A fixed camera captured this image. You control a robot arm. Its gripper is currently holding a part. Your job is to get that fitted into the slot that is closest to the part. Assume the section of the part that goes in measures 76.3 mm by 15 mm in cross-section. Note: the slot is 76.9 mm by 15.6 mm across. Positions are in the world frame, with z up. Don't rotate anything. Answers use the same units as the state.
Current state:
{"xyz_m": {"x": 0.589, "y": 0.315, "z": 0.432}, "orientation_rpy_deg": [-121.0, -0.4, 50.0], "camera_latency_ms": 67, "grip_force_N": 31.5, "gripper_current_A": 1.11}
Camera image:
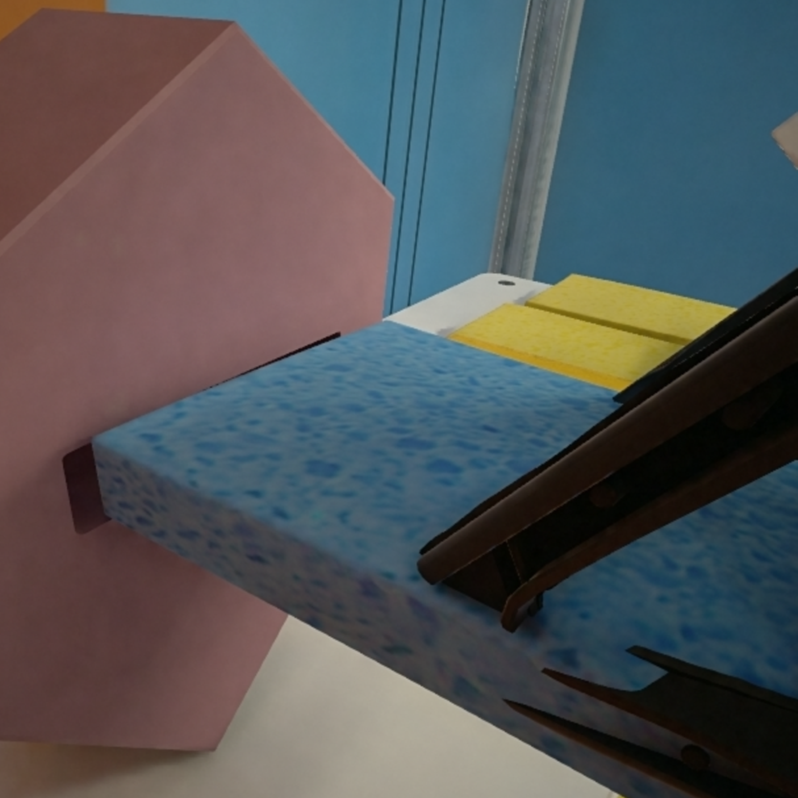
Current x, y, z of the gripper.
{"x": 0.589, "y": 0.315, "z": 0.432}
